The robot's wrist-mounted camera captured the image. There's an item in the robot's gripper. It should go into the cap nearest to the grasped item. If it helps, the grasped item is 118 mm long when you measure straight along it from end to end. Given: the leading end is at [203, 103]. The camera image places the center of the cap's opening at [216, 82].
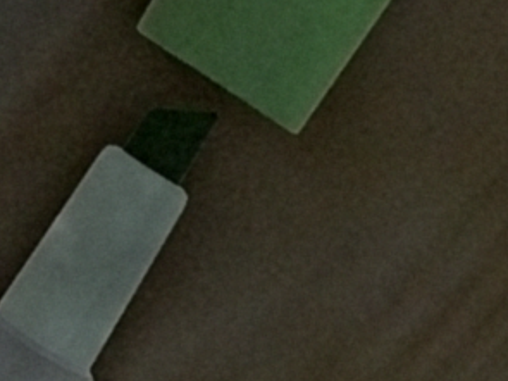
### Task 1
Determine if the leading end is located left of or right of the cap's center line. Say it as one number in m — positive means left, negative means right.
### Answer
0.000
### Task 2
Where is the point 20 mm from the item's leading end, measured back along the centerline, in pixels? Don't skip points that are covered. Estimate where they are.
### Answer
[70, 314]
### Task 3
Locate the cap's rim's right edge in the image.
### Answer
[285, 128]
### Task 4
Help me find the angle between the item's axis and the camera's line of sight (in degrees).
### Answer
89°
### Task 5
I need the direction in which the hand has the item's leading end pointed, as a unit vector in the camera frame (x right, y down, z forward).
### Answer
[0.53, -0.82, -0.22]
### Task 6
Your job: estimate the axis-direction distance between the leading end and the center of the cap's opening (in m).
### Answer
0.002 m
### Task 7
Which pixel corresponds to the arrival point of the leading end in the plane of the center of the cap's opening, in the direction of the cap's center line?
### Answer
[217, 82]
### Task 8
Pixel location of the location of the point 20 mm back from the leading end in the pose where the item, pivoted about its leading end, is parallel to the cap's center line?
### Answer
[70, 313]
